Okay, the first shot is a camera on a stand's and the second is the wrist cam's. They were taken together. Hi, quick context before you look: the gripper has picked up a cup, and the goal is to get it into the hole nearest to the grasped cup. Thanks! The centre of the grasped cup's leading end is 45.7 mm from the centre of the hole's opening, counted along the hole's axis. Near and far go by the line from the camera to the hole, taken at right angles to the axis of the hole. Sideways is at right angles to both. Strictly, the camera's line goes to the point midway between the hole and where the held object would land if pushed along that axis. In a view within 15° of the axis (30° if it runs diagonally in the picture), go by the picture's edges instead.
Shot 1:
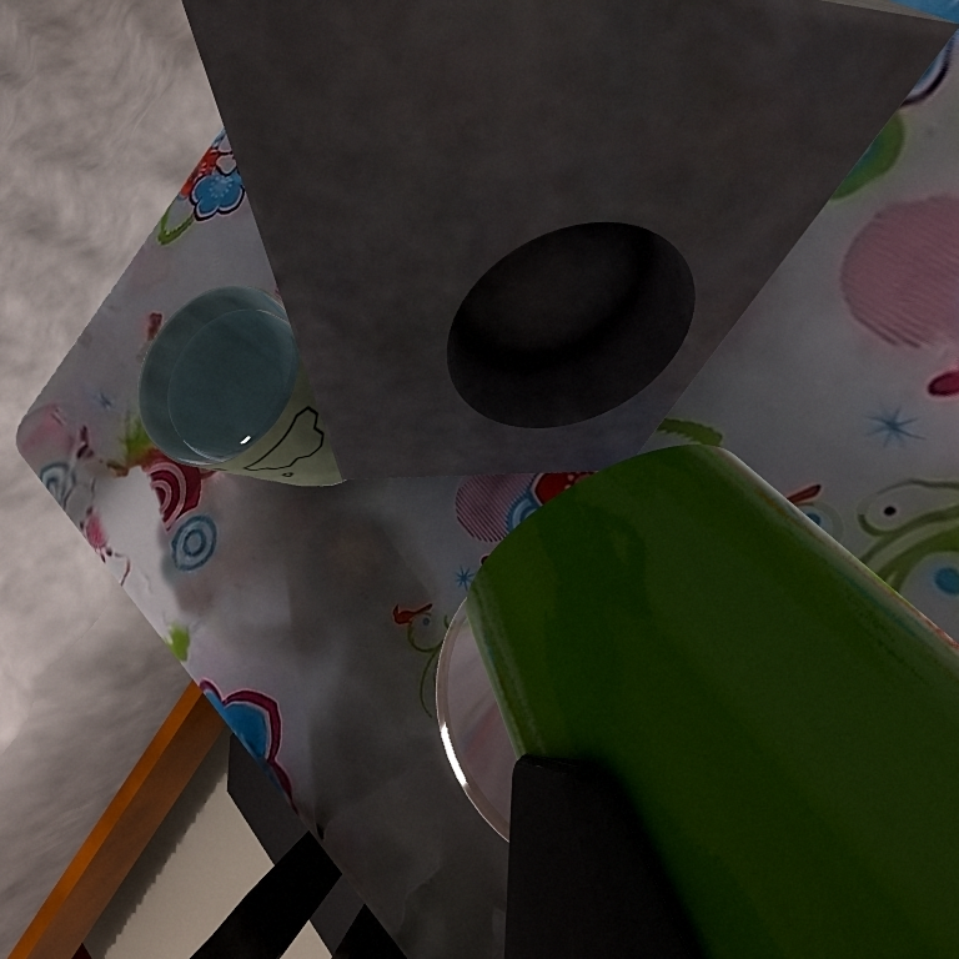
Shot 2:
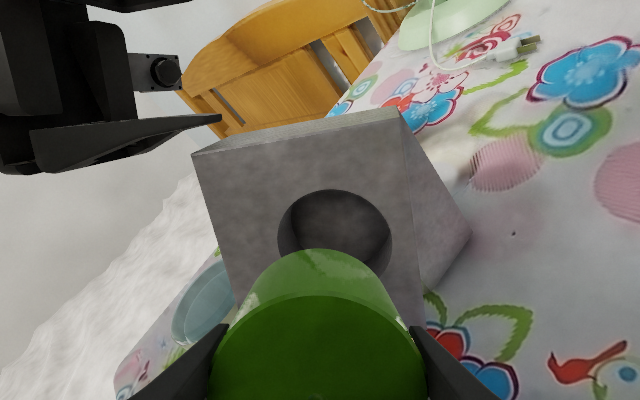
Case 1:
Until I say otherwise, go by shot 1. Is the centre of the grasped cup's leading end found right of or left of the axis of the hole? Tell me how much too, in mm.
4.4 mm left
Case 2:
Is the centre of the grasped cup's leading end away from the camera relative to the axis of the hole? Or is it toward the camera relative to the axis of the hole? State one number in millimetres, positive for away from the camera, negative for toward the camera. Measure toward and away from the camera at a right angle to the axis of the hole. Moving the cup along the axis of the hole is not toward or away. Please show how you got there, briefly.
Shot 1: leading end at [607, 563], hole at [566, 351]
Shot 2: leading end at [318, 322], hole at [333, 244]
Let g be the gap along the axis, d the offset away from shot 1's camera, and s the offset to the right in shot 1
s ≈ -4.4 mm
In shot 1 it looks 36.0 mm out along the axis: 0.7 g + 0.72 d + 0.02 s = 36.0
In shot 2 it looks 2.1 mm across the axis (right is positive): 0.8 d + 0.6 s = 2.1
Solving: g = 45.5 mm, d = 5.9 mm
Final answer: 5.9
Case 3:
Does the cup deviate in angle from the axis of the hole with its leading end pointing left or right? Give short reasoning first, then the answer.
Leading end at [607, 563]
30 mm back along its center line: [739, 759]
If it were straight, that would be at [669, 776]
The difference has a component of 72.8 px right
At about 8.32 px/mm, that's 72.8 / 8.32 = 8.8 mm
Its rear end leans asin(8.8 / 30) = 17° that way, so its leading end points left
Final answer: Left
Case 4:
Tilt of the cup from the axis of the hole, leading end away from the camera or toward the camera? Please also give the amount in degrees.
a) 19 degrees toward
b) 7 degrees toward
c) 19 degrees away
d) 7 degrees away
d
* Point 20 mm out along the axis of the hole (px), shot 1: [590, 421]
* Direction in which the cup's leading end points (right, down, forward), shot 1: [-0.33, -0.67, 0.66]
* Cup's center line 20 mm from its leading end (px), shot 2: [317, 349]
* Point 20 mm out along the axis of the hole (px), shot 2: [327, 266]
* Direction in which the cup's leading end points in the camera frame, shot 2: [0.00, -0.07, 1.00]
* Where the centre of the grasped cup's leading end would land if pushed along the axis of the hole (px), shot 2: [334, 258]
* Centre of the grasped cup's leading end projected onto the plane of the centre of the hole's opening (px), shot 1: [553, 376]
